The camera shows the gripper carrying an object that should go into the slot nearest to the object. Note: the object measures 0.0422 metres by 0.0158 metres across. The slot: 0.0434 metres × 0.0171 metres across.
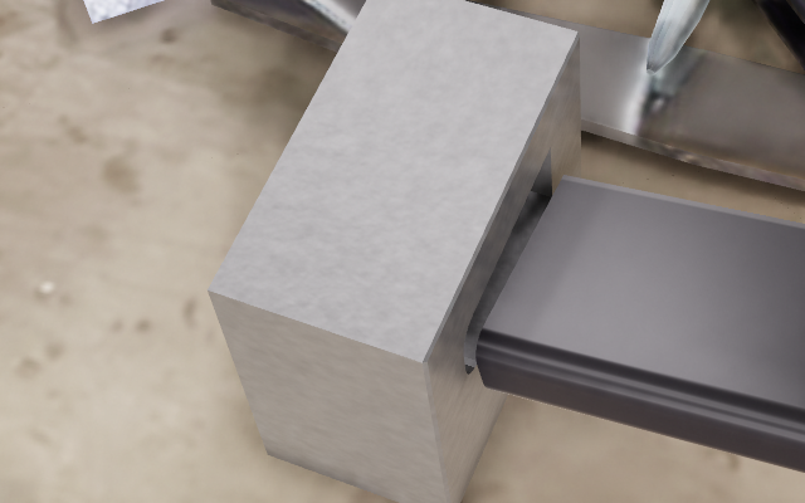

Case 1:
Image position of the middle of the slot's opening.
(509, 264)
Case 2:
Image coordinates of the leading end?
(526, 285)
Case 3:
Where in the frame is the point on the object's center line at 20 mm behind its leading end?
(626, 309)
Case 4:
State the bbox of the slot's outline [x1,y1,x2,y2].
[461, 146, 552, 384]
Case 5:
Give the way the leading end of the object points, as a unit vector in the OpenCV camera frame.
[-0.87, -0.20, 0.44]
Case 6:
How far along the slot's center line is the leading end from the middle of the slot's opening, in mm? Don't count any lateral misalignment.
3 mm
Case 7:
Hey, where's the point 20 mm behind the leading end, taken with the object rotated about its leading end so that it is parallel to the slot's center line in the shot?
(629, 318)
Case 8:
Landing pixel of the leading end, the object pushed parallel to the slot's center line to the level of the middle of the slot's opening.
(509, 280)
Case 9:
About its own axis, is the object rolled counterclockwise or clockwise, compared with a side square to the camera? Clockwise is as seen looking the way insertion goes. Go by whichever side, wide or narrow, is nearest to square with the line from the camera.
clockwise
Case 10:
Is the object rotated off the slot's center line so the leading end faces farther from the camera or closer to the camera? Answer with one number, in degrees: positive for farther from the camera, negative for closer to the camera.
10
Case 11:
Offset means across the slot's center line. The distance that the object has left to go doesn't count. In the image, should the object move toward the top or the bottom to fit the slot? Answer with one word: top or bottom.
top
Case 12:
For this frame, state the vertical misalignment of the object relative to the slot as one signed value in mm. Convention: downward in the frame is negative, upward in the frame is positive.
-3 mm
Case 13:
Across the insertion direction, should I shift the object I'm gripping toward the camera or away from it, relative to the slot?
I should shift it toward the camera.
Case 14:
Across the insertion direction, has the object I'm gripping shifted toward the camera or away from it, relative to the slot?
It has shifted away from the camera.
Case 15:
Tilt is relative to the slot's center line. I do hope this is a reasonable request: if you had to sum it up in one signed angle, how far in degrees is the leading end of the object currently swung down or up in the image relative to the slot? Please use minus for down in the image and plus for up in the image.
-4°
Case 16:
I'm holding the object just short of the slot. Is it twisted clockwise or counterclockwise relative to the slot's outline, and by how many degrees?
Clockwise, 4 degrees.
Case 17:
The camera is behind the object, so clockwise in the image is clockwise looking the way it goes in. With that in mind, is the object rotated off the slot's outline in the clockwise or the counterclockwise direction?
It's rotated off in the clockwise direction.
